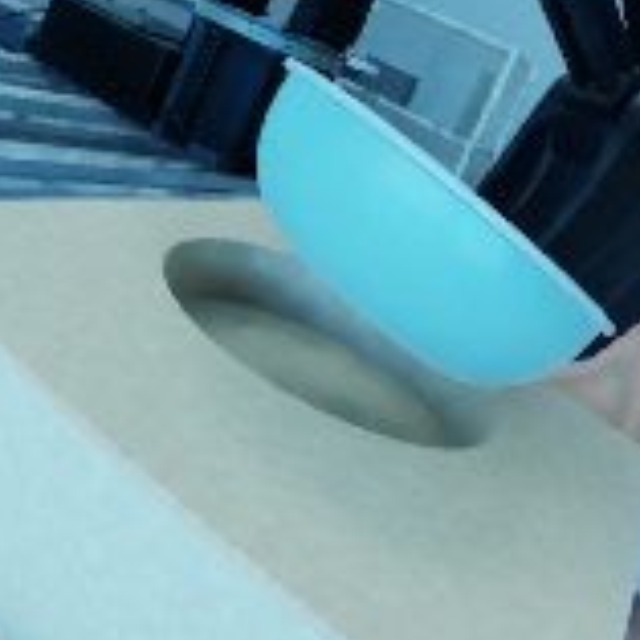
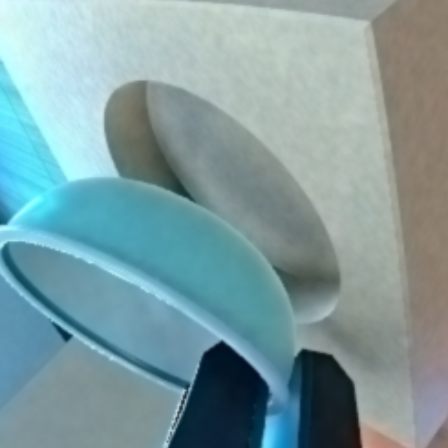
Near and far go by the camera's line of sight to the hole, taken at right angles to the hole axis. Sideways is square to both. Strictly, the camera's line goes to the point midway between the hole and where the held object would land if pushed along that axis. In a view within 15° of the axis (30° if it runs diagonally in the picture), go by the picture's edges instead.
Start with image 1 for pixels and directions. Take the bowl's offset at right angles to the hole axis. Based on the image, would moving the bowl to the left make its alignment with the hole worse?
No
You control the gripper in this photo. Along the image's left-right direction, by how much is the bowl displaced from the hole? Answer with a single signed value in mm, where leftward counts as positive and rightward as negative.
-2.0 mm
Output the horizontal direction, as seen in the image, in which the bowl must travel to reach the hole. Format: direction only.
left
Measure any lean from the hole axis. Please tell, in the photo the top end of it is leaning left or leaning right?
right
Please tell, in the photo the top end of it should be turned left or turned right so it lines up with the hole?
left
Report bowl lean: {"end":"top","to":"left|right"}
{"end":"top","to":"right"}
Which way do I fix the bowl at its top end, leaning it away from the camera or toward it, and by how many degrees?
Toward the camera, 7.9°
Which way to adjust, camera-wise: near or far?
Far.
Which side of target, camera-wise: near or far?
Near.
